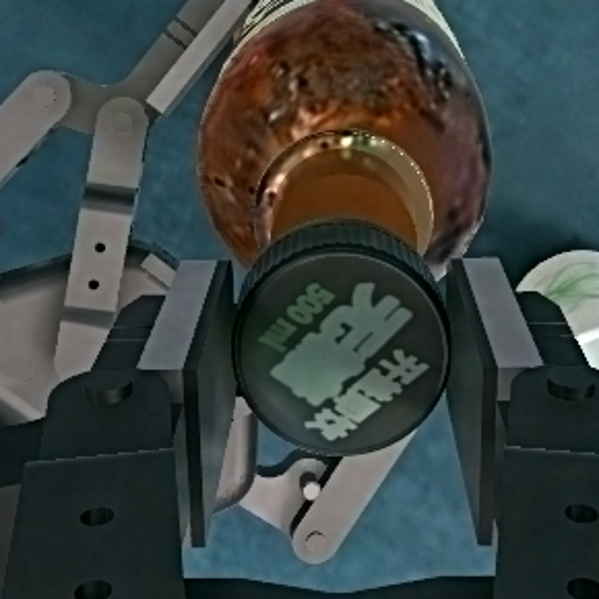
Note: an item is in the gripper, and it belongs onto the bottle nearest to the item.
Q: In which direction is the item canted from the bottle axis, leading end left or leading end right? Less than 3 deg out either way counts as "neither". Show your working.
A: Leading end at [339, 317]
10 mm back along its center line: [339, 338]
If it were straight, that would be at [337, 346]
The difference has a component of 1.3 px right
At about 7.12 px/mm, that's 1.3 / 7.12 = 0.2 mm
Its tail end leans asin(0.2 / 10) = 1° that way, so its leading end points left
=> neither
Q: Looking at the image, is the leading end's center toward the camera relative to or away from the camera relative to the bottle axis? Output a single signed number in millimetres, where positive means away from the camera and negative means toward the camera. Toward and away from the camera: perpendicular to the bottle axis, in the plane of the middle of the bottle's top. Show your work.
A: Leading end at [339, 317], bottle at [343, 245]
Gap along the axis ≈ 24.8 mm
Pushed straight on, it lands at [344, 258]
Its miss has a component of 13.7 px away from the camera
Scale that way ≈ 5.53 px/mm
Offset = 13.7 / 5.53 = 2.5 mm
=> +2.5
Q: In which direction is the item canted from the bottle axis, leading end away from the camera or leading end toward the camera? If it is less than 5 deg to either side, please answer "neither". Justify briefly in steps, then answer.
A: If it were straight, the item would be seen about 24° from end-on
It's seen about 17° from end-on
Its tail end leans 24 - 17 = 7° toward the camera, so its leading end points away from the camera
=> away
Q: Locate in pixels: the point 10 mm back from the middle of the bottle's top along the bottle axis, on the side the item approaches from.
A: [341, 266]
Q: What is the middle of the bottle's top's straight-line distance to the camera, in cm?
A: 19.1 cm
